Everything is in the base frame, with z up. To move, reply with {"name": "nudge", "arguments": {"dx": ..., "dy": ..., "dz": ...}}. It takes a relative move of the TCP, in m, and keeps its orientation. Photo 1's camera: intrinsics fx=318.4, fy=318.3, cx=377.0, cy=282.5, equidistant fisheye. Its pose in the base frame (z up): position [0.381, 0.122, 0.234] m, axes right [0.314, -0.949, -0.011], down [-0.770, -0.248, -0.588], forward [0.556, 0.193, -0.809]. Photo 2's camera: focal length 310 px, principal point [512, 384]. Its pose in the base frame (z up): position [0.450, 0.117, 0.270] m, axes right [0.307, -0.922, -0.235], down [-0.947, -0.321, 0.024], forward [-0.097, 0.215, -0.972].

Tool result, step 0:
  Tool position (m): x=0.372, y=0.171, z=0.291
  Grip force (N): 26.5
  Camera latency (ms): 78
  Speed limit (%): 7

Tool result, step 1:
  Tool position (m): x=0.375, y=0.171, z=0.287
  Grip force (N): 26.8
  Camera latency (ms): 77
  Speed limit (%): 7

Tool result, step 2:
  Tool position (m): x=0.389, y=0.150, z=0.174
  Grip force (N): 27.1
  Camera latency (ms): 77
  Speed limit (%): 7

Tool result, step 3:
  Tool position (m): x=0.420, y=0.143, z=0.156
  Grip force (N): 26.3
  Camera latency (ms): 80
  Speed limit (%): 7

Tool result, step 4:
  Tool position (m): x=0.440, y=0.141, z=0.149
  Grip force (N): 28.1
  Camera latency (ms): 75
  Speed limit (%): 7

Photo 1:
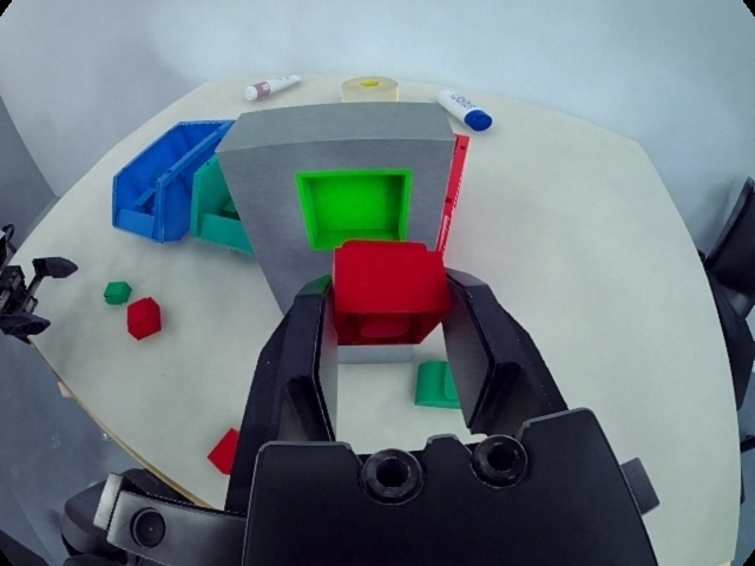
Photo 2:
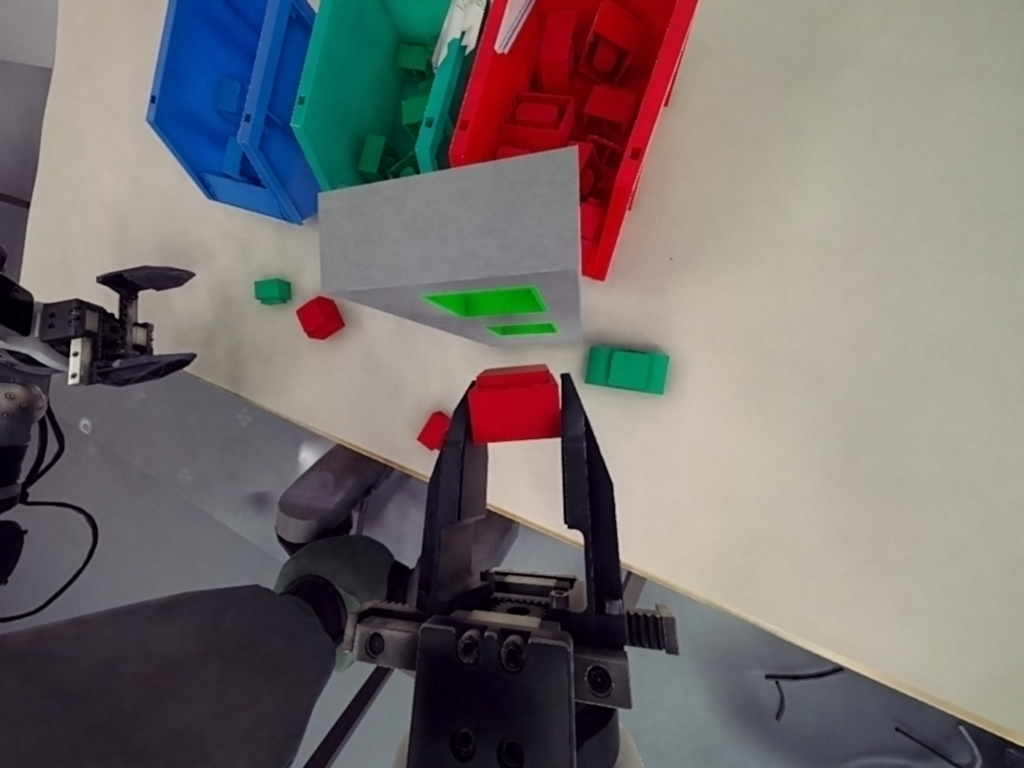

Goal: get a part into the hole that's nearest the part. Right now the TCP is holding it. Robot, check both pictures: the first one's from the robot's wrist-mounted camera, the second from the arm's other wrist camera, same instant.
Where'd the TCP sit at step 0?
x=0.372, y=0.171, z=0.291

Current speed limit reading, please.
7%

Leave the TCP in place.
{"name": "nudge", "arguments": {"dx": 0.000, "dy": 0.000, "dz": 0.000}}
